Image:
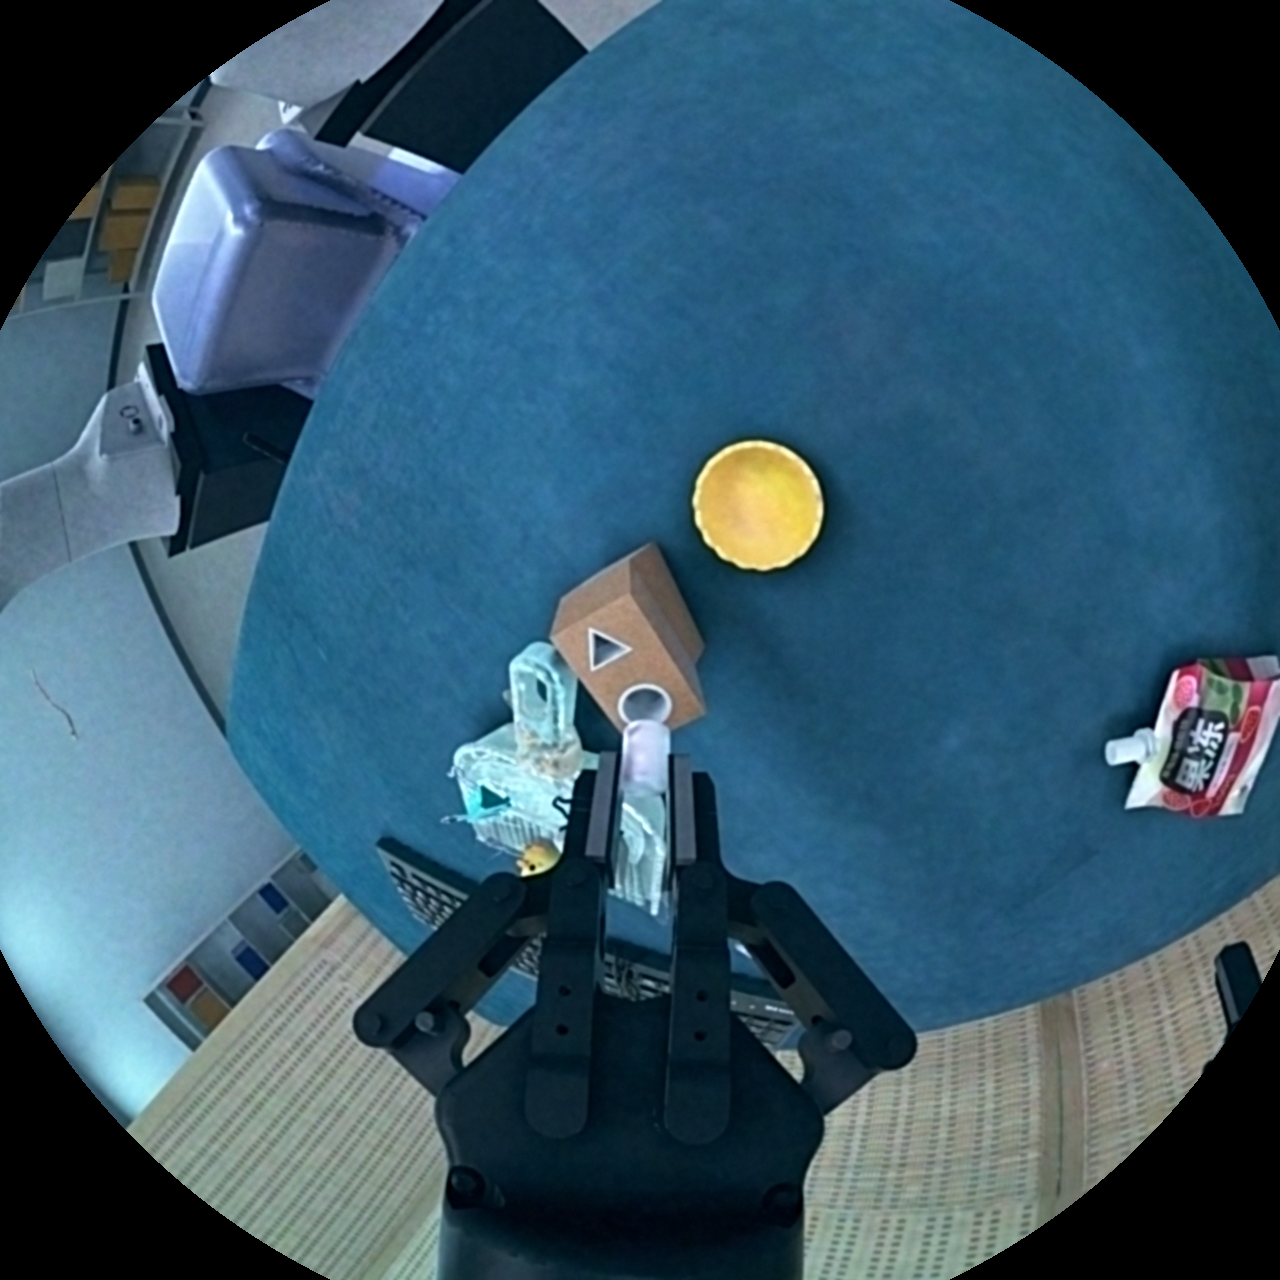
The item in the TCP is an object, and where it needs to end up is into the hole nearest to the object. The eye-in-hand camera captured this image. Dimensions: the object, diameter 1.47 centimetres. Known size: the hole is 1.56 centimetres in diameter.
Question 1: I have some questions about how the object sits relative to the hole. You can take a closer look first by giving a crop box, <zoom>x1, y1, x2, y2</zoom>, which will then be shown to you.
<zoom>560, 670, 730, 840</zoom>
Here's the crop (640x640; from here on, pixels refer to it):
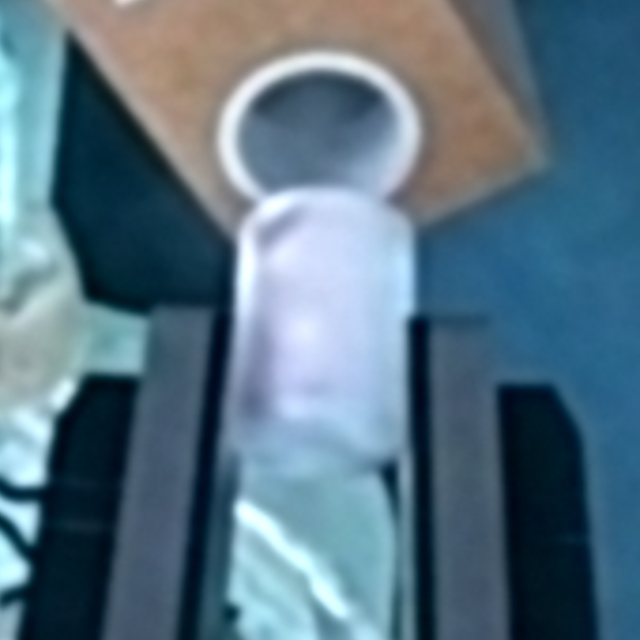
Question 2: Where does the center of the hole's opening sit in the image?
(319, 139)
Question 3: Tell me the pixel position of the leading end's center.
(328, 226)
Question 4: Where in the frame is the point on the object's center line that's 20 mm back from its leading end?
(319, 436)
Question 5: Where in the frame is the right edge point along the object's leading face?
(413, 226)
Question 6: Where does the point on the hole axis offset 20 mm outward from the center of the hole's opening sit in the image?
(329, 273)
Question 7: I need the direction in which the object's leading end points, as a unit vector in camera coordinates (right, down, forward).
[0.04, -0.75, 0.66]
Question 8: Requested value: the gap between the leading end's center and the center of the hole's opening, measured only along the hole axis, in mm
13.5 mm
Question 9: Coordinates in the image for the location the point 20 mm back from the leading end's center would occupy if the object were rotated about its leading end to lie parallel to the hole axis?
(339, 379)
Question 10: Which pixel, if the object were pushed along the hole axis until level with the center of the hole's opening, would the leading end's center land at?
(321, 138)
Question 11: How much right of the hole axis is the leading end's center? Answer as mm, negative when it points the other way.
+0.2
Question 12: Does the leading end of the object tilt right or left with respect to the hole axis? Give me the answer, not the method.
right
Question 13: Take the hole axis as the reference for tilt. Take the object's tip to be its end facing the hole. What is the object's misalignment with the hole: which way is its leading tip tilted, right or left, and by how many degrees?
Right, 6 degrees
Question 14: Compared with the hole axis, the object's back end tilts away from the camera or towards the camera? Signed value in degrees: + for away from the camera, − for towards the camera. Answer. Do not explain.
+22
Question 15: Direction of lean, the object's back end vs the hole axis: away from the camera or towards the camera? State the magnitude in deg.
away, 22°
